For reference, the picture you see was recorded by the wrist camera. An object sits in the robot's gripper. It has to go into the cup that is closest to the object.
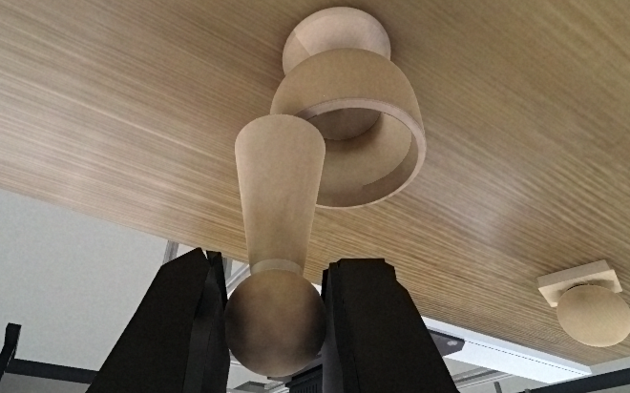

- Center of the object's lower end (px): (280, 150)
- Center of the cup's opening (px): (346, 163)
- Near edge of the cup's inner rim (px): (348, 107)
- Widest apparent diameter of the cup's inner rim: 142 px
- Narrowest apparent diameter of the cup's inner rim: 97 px
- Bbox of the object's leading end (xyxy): [234, 113, 325, 181]
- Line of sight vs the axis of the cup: 46°
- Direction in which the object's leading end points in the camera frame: [0.01, -0.76, 0.65]
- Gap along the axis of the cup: 5 mm
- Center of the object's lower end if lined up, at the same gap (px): (347, 176)
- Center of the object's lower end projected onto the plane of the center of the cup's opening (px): (280, 137)
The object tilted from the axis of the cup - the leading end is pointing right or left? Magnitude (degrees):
1° left
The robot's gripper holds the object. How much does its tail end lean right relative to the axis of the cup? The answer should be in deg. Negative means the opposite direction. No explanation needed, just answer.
1
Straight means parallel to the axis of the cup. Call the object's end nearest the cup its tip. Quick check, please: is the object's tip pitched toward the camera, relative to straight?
No
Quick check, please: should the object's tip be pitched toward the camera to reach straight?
Yes
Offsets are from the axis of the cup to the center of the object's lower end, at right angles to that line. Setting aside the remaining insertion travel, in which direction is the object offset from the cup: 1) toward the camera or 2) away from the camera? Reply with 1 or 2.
1
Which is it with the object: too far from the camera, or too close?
Too close to the camera, 12 mm.
